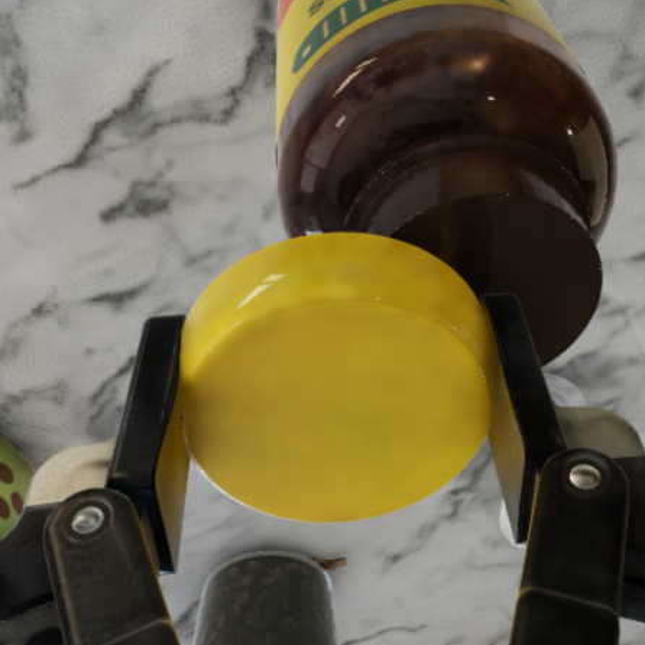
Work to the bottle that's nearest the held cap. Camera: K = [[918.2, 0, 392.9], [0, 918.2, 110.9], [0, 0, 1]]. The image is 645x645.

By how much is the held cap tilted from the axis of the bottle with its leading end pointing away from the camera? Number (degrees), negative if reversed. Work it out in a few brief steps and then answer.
If it were straight, the held cap would be seen about 44° from end-on
It's seen about 43° from end-on
Its back end leans 44 - 43 = 1° closer to the camera, so its leading end points farther from the camera
Final answer: 1
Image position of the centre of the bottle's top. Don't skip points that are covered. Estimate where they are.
(481, 297)
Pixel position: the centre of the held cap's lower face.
(335, 357)
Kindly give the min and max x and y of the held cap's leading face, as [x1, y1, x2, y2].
[179, 231, 488, 465]
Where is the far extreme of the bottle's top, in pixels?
(493, 387)
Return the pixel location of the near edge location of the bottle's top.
(468, 195)
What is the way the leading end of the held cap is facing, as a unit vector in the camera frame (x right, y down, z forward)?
[-0.10, -0.47, 0.88]
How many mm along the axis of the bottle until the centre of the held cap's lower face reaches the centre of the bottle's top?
12.5 mm
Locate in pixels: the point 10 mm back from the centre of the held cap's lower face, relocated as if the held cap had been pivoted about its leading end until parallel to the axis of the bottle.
(338, 398)
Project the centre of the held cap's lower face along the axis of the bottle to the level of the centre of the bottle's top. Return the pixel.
(332, 311)
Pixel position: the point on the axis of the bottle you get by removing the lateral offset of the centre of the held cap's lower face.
(494, 341)
